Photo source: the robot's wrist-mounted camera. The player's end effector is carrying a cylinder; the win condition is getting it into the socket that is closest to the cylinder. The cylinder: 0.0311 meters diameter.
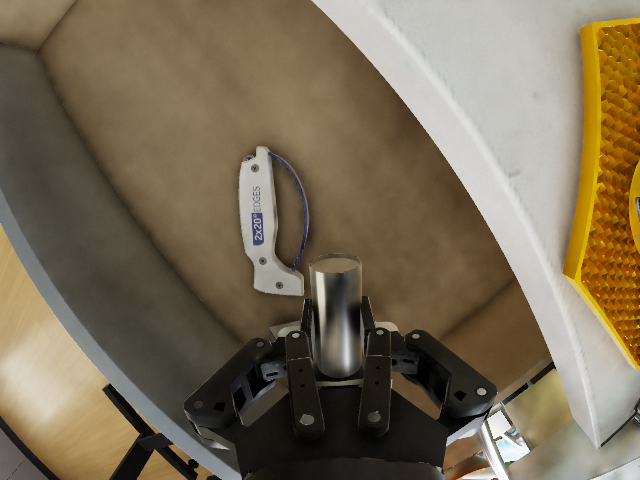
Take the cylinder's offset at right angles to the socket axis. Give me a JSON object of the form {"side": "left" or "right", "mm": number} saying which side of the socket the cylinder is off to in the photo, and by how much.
{"side": "right", "mm": 2.5}
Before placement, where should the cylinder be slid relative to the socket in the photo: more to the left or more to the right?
It should be slid more to the left.
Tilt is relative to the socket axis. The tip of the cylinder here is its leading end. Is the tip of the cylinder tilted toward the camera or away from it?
away
